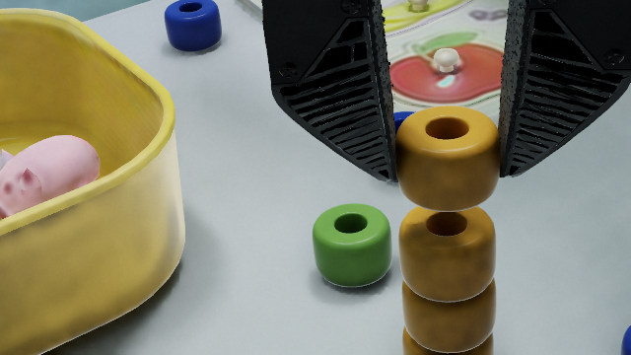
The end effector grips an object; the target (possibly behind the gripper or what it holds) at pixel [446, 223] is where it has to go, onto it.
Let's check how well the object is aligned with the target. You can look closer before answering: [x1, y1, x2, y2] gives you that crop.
[300, 60, 530, 290]
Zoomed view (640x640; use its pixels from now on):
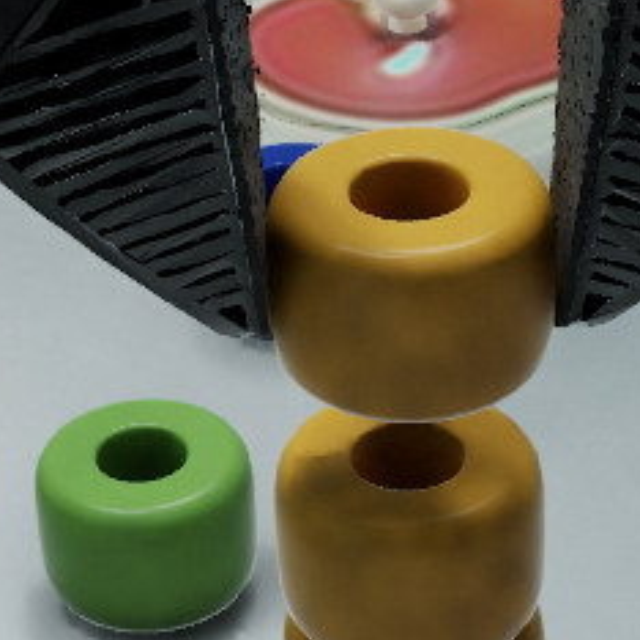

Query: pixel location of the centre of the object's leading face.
(411, 353)

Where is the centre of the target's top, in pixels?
(407, 453)

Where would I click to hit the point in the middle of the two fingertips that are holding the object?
(411, 309)

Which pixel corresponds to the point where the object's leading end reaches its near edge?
(414, 431)

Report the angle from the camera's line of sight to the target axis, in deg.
54

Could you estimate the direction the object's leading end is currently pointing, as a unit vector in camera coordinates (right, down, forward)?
[0.08, 0.83, 0.55]

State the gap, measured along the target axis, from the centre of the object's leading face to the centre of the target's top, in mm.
14.1

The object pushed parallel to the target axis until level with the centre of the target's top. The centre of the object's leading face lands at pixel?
(415, 468)

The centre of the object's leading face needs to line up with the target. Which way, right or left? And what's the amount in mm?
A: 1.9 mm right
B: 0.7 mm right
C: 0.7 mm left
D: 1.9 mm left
C

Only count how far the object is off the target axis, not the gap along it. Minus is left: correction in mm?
-0.7 mm

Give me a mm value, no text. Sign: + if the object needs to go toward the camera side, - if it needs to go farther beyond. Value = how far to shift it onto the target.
-2.5
